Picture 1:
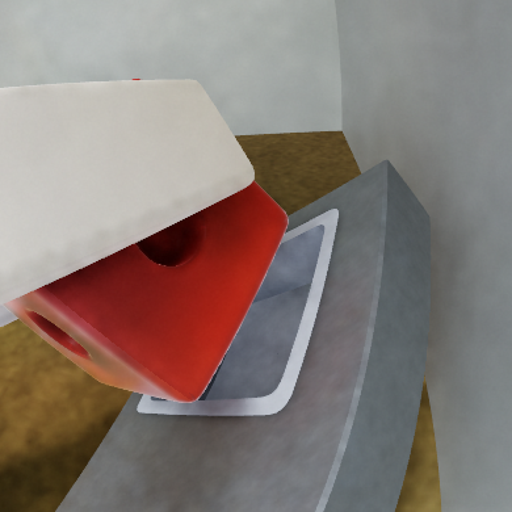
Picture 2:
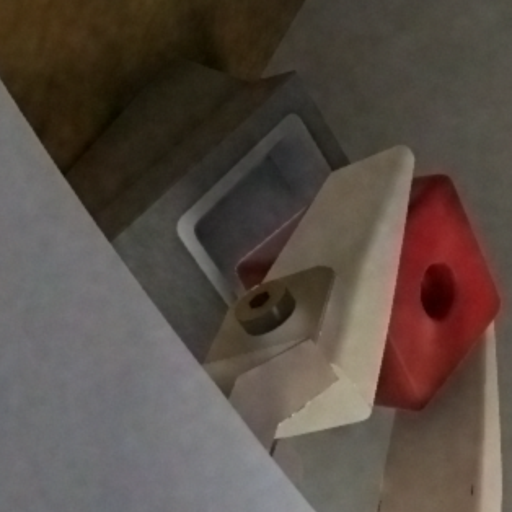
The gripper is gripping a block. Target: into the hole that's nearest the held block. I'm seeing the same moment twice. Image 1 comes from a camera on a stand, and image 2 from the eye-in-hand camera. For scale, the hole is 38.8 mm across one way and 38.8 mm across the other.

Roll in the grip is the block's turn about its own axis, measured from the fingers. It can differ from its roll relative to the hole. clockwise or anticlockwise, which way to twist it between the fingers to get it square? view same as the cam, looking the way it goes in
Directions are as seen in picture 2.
anticlockwise
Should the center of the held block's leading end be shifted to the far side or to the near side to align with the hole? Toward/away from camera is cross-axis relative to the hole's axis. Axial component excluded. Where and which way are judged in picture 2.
Far side
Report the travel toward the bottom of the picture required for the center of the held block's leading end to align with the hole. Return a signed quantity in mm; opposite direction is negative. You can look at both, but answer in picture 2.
-11
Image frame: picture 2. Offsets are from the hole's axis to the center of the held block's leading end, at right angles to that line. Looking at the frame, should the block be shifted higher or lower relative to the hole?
Higher
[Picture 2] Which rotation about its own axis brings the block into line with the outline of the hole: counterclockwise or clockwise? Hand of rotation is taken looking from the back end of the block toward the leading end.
Counterclockwise
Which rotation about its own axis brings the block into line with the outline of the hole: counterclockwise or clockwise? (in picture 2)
Counterclockwise
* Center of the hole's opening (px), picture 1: (236,319)
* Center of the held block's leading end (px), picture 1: (194,314)
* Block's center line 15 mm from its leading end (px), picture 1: (130,260)
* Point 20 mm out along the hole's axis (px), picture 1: (167,259)
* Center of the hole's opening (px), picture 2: (287,240)
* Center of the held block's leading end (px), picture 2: (314,288)
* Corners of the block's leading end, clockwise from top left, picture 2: (228,266), (329,183), (386,304), (297,395)
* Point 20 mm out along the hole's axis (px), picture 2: (348,238)
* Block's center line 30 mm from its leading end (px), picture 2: (421,290)
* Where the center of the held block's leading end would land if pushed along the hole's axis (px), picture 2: (277,286)
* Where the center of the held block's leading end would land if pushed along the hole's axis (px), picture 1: (241,352)
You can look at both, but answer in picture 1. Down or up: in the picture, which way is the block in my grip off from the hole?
down
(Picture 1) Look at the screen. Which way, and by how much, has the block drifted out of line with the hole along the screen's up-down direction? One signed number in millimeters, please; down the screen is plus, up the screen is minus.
+4 mm
